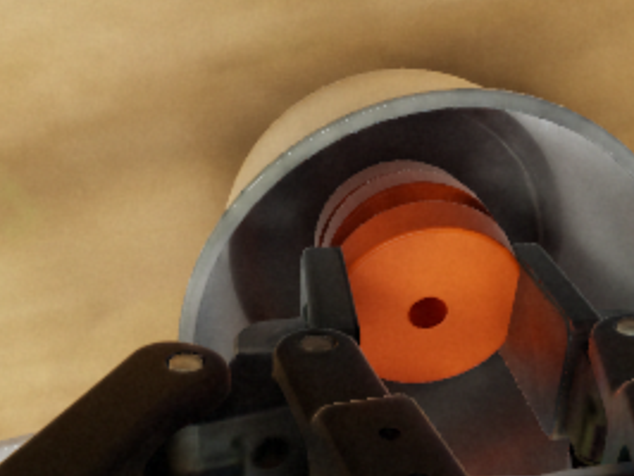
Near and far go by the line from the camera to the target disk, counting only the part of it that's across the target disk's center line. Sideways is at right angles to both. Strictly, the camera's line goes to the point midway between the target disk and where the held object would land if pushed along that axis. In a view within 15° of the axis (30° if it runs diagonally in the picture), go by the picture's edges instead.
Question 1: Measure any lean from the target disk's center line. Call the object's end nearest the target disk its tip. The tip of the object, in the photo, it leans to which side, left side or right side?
right
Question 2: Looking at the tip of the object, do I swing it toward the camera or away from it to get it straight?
Away
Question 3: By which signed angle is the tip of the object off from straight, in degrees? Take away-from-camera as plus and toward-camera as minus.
-12°
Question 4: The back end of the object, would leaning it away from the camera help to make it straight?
No
